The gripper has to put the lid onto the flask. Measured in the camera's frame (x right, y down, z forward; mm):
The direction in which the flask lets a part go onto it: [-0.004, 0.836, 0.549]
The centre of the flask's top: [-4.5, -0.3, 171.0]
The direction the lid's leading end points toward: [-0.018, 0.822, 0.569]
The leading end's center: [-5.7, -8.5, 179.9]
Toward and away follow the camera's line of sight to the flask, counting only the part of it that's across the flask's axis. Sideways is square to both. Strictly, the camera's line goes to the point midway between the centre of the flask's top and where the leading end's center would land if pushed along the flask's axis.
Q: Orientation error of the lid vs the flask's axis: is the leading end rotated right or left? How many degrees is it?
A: Left, 1°
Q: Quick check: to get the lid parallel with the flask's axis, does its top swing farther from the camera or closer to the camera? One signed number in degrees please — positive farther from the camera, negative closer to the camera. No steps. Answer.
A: 1
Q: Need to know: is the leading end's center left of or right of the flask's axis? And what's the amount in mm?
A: Left, 1 mm
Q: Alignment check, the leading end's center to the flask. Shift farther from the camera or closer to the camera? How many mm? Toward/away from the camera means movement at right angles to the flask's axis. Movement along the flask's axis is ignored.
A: Closer, 12 mm
